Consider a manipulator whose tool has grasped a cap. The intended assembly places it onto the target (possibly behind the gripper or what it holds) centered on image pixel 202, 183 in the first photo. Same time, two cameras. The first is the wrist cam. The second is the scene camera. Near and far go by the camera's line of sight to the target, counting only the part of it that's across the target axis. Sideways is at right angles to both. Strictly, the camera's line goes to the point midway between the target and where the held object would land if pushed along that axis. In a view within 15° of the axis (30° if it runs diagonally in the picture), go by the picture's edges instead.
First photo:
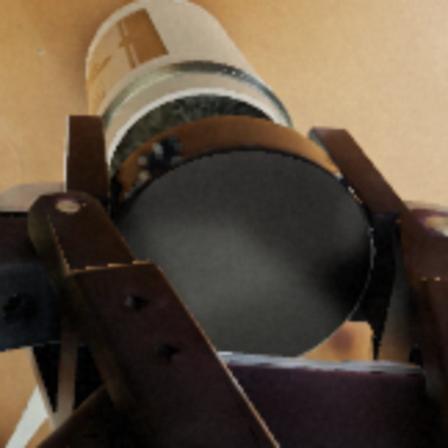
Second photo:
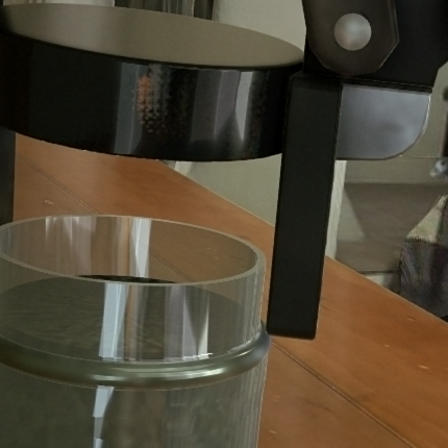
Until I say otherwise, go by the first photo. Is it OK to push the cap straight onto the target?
Not yet. Tilt the cap's back end 4 deg toward the camera, pivoting on its leading end. Then slide it straight on.
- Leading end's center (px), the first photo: x=220, y=229
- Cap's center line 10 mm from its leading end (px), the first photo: x=232, y=261
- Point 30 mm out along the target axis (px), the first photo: x=229, y=257
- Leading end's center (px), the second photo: x=142, y=119
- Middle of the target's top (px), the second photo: x=130, y=246
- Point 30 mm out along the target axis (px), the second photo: x=143, y=39
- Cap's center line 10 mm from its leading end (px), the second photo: x=147, y=49
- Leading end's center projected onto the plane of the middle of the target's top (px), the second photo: x=133, y=248
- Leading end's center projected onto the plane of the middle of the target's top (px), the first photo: x=204, y=186
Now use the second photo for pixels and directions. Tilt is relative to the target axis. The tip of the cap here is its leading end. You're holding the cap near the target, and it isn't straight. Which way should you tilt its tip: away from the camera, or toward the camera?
toward
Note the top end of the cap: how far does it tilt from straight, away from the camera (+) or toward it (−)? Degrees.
-4°
